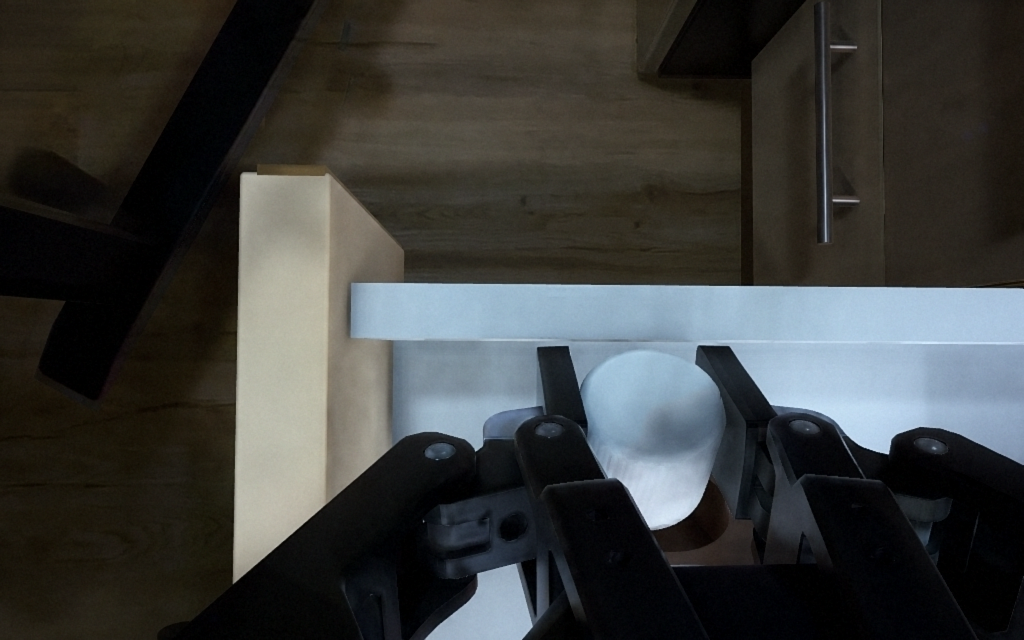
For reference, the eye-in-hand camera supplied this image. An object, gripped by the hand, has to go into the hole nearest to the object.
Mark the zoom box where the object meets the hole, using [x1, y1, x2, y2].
[430, 320, 730, 620]
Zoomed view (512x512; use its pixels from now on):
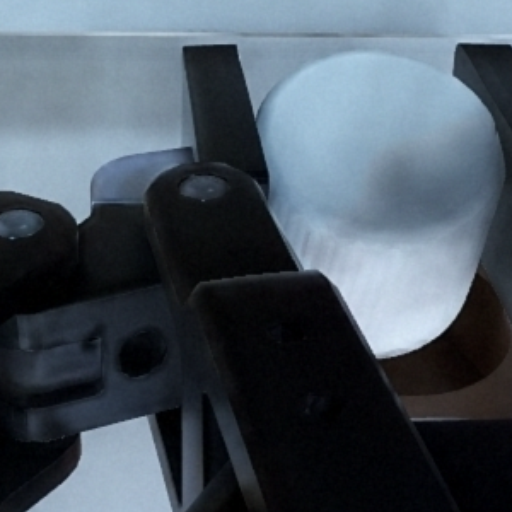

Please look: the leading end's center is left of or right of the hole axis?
left

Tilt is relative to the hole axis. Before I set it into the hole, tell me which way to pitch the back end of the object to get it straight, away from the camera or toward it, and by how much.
Away from the camera by 18°

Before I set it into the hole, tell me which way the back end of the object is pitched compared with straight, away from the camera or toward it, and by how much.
Toward the camera by 18°

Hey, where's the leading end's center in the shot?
[350, 252]

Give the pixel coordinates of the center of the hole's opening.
[388, 309]

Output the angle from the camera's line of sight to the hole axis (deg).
53°

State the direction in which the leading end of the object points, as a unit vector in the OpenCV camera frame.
[0.00, 0.73, 0.68]

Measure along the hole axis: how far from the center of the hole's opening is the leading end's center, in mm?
8.4 mm

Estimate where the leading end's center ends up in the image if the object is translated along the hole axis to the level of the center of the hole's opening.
[345, 305]

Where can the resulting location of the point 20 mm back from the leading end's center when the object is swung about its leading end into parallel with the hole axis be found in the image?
[363, 118]

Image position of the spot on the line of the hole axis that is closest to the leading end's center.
[394, 256]
